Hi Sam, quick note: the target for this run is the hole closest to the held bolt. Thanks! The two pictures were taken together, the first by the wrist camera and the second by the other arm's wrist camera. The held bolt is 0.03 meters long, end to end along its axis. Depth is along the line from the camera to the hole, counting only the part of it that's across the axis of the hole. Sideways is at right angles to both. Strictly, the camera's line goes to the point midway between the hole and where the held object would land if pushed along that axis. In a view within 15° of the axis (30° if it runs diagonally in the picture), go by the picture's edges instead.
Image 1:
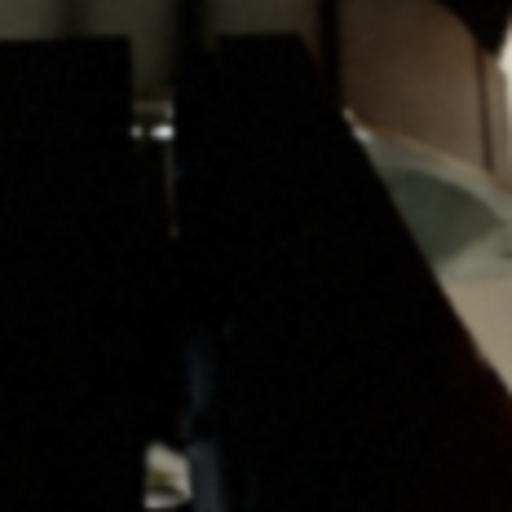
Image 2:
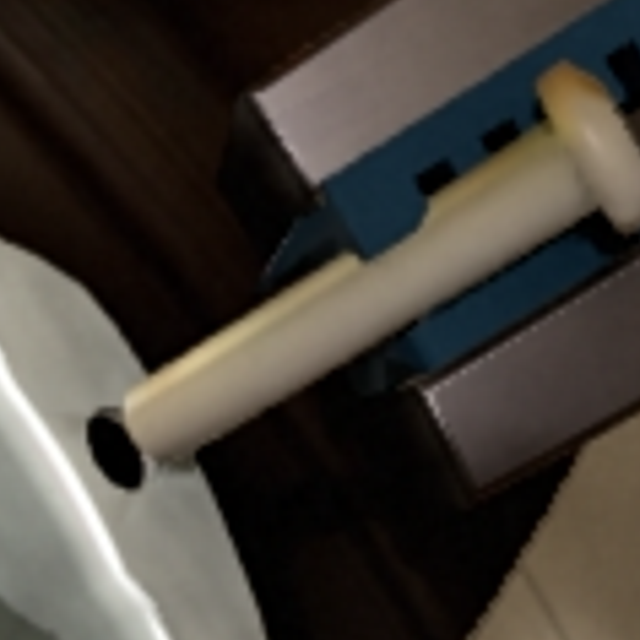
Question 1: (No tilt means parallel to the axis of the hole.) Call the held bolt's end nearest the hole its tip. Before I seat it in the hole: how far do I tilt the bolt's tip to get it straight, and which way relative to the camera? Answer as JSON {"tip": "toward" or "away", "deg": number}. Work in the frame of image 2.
{"tip": "away", "deg": 20}
